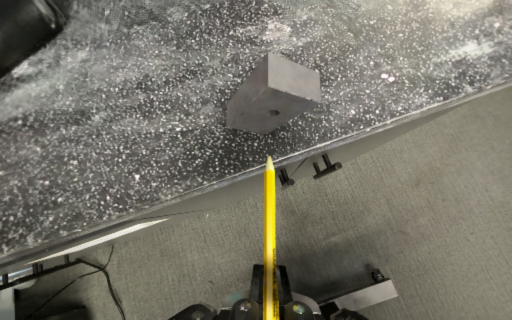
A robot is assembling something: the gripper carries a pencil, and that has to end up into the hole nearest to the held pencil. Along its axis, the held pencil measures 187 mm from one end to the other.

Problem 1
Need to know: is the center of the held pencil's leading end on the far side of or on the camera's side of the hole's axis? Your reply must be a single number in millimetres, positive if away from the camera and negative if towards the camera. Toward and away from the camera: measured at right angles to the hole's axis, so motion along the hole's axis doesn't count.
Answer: 4.1
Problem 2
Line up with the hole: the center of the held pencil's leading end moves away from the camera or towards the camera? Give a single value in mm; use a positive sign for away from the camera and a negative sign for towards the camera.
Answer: -4.1
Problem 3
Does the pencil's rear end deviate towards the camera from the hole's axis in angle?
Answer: No
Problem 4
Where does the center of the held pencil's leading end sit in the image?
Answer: (269, 155)
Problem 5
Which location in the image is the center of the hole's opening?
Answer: (272, 113)
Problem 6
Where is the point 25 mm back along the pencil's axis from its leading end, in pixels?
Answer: (269, 191)
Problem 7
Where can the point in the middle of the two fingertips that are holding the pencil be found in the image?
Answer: (269, 281)
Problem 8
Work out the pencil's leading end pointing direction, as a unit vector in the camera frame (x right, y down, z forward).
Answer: [0.01, -0.99, 0.16]
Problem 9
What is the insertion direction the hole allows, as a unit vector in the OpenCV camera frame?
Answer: [0.01, -0.98, 0.20]
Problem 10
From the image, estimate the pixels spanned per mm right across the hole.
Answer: 1.4
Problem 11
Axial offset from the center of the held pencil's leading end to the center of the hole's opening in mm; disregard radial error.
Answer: 30.5 mm
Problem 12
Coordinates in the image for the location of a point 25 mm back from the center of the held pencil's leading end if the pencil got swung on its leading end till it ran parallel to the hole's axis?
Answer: (269, 191)
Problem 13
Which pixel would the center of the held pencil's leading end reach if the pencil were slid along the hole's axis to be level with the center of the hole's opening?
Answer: (269, 115)
